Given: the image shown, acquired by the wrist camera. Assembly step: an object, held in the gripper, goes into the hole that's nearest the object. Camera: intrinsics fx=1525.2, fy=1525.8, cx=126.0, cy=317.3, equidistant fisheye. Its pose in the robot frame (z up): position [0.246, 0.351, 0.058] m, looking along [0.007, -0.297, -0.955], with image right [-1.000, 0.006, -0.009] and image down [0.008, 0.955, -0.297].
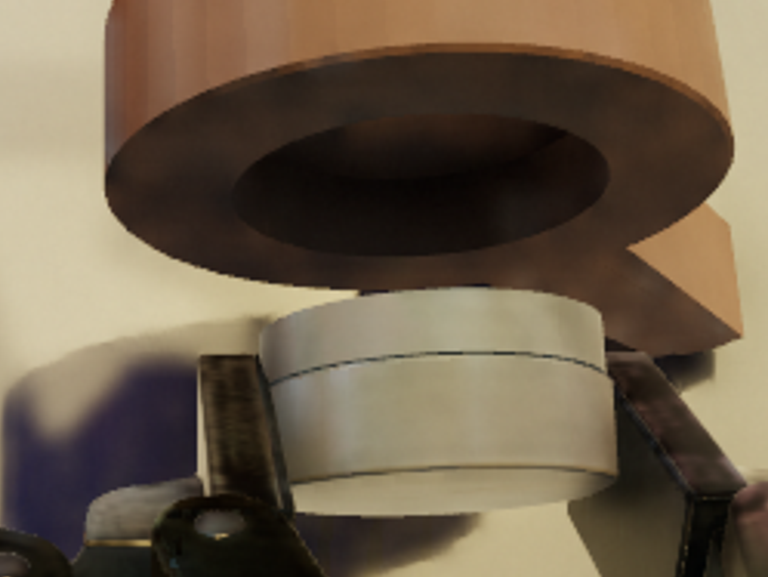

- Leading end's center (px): (430, 333)
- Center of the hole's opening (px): (421, 193)
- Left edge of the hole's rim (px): (233, 207)
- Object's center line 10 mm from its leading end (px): (435, 423)
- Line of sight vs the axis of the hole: 68°
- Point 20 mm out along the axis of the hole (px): (433, 364)
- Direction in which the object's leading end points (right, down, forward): [-0.01, -0.97, 0.24]
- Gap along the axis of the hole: 16 mm
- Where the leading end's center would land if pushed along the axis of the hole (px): (420, 193)
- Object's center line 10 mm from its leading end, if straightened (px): (436, 422)

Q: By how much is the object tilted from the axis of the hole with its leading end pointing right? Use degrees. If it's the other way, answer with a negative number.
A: 1

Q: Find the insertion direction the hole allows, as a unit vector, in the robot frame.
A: [0.00, -1.00, 0.00]

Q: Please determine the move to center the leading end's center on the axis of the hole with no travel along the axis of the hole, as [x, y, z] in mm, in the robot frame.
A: [-0.1, 0.0, 0.1]

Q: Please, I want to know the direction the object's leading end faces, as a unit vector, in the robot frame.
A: [0.00, -1.00, 0.06]

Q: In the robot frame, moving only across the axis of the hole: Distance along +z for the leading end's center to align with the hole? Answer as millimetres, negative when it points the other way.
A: 0

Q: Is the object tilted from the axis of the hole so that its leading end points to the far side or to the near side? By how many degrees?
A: 3° to the near side

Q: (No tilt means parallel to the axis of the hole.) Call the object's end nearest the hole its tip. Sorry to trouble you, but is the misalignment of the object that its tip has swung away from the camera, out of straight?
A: No
